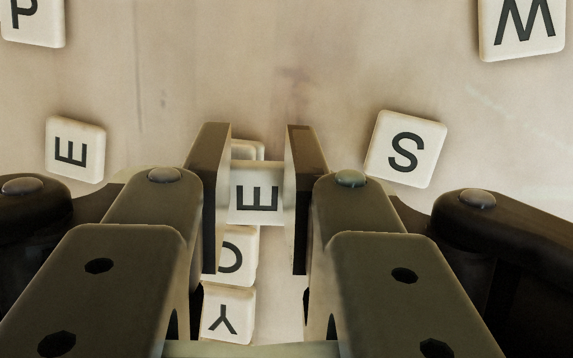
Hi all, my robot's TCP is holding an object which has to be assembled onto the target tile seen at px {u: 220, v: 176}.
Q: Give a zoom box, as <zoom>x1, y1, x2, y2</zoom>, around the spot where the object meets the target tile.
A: <zoom>150, 50, 380, 280</zoom>
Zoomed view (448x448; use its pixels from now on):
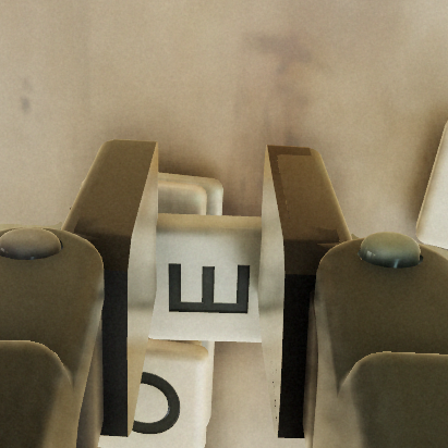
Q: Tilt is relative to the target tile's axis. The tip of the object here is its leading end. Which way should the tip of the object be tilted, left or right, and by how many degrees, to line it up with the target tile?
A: Right, 11.1 degrees
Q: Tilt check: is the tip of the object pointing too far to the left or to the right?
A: left
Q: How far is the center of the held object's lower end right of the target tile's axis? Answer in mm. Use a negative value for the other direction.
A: 12.8
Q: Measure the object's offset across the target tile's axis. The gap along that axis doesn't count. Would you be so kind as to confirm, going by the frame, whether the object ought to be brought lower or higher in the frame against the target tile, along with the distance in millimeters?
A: Higher, 1.4 mm
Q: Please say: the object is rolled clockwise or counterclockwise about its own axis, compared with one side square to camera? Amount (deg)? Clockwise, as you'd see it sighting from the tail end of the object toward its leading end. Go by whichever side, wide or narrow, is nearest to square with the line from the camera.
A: 2.0 deg counterclockwise
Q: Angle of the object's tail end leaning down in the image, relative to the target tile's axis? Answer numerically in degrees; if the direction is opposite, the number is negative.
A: 11.8
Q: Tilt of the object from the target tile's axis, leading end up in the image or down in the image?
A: up
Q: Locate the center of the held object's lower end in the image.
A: [211, 272]
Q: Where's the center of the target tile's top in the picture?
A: [137, 245]
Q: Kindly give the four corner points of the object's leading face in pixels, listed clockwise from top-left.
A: [143, 211], [281, 216], [273, 328], [145, 324]
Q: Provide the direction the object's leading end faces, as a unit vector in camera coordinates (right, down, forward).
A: [-0.02, -0.51, 0.86]
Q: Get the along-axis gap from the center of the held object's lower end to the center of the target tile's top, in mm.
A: 5.8
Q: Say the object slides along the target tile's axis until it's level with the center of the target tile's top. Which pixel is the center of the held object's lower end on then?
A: [220, 259]
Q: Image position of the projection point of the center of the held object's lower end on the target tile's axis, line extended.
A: [124, 257]
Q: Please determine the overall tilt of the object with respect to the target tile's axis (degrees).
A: 16.3
